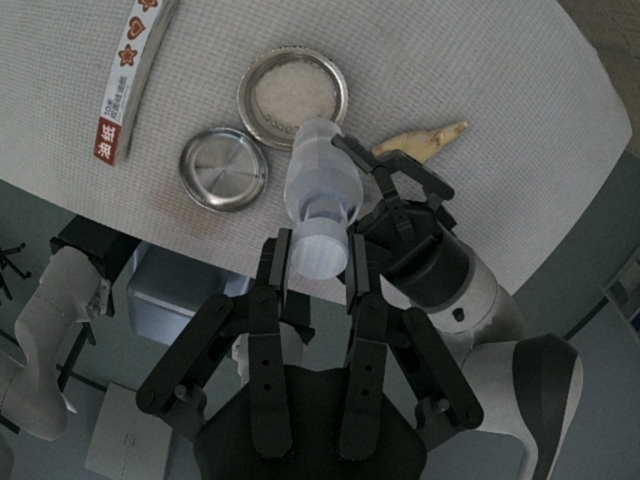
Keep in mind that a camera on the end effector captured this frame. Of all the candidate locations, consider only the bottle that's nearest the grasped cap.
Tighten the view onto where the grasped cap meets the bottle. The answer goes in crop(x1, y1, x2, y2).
crop(250, 170, 360, 280)
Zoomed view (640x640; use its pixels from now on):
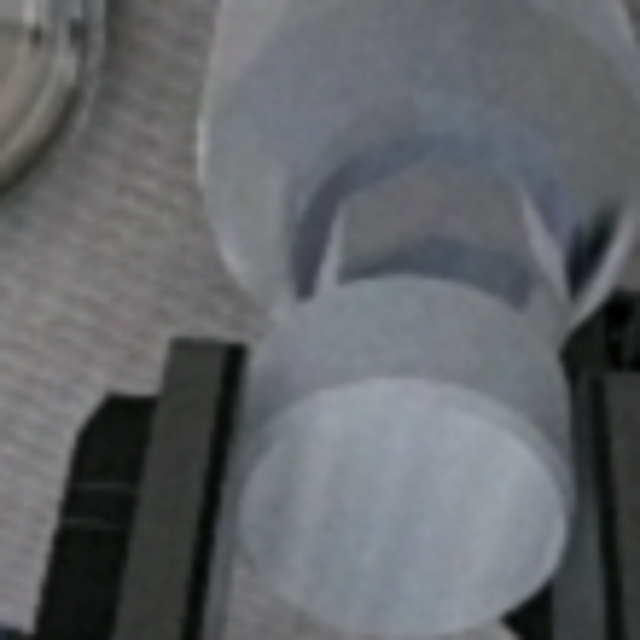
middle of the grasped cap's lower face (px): (406, 408)
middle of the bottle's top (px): (445, 334)
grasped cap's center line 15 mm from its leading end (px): (402, 515)
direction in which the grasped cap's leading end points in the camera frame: [0.03, -0.63, 0.77]
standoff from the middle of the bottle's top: 9.6 mm
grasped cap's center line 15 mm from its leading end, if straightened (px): (411, 509)
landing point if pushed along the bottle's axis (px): (403, 351)
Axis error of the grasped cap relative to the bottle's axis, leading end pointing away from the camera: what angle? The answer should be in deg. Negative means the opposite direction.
-2
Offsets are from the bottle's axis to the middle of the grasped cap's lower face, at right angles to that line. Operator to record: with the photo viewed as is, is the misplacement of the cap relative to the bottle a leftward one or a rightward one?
Leftward
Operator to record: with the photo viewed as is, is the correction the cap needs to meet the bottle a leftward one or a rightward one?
Rightward
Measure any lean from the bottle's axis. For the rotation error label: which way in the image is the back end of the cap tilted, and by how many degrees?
Left, 4°
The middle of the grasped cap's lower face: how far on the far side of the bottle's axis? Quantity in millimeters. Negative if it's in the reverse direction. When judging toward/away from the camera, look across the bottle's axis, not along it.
1.7
